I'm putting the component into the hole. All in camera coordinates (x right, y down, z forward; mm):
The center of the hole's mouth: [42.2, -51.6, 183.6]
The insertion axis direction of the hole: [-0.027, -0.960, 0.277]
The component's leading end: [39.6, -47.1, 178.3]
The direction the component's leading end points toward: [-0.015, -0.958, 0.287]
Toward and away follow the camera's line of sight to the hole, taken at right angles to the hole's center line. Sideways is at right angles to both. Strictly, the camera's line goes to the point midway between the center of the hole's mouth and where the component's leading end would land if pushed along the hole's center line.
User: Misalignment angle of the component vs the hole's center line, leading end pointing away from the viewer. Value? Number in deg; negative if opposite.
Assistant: 1
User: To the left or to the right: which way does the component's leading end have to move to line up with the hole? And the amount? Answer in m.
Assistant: 0.0016 m right
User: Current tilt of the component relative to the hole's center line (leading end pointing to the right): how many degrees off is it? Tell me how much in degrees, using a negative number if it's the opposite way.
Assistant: 0
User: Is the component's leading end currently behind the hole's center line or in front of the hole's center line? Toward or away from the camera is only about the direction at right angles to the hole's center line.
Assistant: in front
